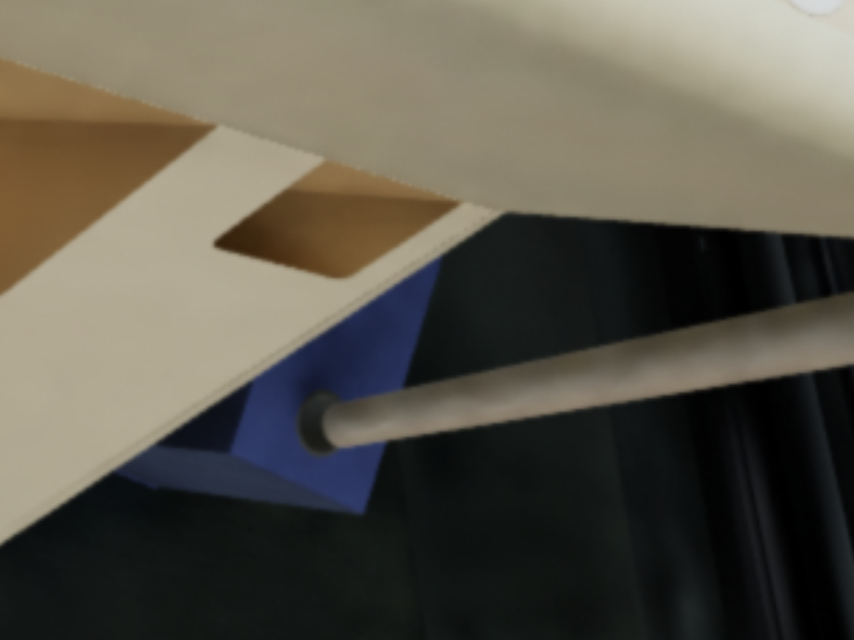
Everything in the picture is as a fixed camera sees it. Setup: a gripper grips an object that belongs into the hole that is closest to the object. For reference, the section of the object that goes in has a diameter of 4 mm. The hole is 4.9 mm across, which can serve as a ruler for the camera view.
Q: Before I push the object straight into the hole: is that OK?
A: No. Swing the object's back end 11° down in the image and 6° towards the camera, pivoting on its leading end. Shift the object 2.9 mm away from the camera. Then guide it straight in.
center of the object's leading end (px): (332, 427)
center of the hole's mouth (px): (322, 423)
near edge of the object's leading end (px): (316, 425)
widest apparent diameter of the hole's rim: 59 px
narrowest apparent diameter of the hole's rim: 45 px
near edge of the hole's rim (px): (299, 421)
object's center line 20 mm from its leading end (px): (528, 390)
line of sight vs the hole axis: 39°
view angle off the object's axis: 47°
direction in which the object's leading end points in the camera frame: [-0.63, 0.17, 0.76]
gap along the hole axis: 4.7 mm
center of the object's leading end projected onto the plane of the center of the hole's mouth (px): (295, 424)
